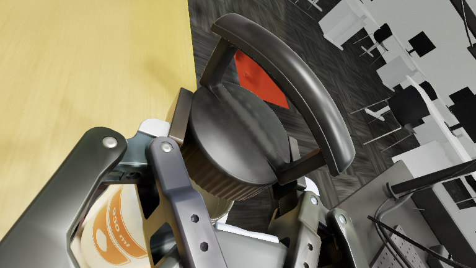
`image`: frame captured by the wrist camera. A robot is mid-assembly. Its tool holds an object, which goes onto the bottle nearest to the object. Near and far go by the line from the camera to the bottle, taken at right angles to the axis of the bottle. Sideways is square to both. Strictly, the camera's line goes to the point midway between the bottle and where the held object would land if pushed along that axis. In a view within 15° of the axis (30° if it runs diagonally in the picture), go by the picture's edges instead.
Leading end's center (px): (225, 147)
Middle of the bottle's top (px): (205, 180)
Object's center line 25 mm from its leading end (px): (248, 125)
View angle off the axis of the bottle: 38 degrees
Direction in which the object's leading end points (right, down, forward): [-0.54, 0.51, 0.67]
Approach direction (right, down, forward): [-0.61, 0.47, 0.64]
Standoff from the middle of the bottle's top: 42 mm
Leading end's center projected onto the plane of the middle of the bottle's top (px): (192, 171)
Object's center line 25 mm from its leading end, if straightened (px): (251, 128)

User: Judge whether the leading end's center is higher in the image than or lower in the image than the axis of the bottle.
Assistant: Higher

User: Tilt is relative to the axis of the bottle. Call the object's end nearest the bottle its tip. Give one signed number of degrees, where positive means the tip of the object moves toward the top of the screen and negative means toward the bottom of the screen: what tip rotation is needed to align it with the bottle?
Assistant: 4

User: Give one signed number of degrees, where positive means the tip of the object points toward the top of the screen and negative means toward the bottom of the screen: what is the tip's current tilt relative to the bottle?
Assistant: -4

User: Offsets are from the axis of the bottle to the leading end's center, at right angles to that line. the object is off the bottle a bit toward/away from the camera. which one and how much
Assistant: toward, 6 mm
